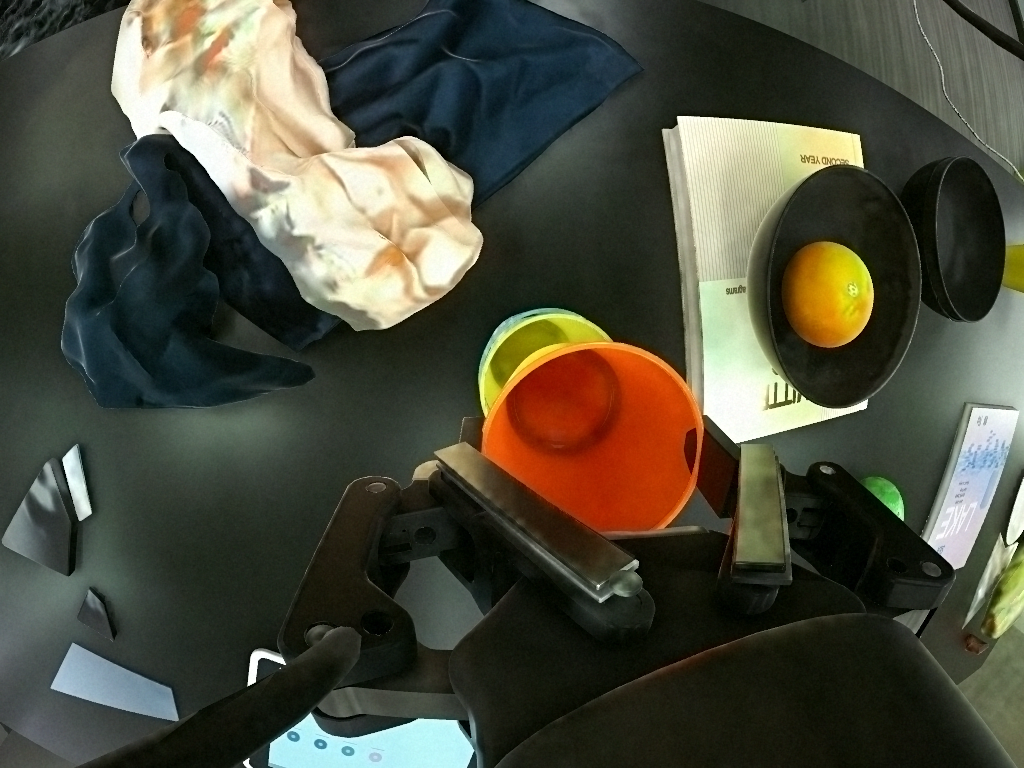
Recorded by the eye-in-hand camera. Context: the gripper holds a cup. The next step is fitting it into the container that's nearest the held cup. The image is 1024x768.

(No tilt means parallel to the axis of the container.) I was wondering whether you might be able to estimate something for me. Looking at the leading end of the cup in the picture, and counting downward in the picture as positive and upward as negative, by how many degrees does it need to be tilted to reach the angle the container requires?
-2°
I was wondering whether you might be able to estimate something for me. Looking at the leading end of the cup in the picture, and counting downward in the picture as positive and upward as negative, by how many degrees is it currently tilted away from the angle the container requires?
+2°
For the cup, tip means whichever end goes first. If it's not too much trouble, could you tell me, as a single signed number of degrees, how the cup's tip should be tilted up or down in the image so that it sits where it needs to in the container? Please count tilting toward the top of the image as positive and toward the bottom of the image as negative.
+2°
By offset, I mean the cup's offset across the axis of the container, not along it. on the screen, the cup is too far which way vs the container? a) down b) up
a
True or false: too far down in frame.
True
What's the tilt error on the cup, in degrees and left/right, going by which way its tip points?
5° right
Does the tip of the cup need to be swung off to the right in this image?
No.
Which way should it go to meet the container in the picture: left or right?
Left
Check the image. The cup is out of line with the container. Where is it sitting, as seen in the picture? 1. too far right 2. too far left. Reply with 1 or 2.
1
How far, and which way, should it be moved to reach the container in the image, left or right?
2.1 mm left
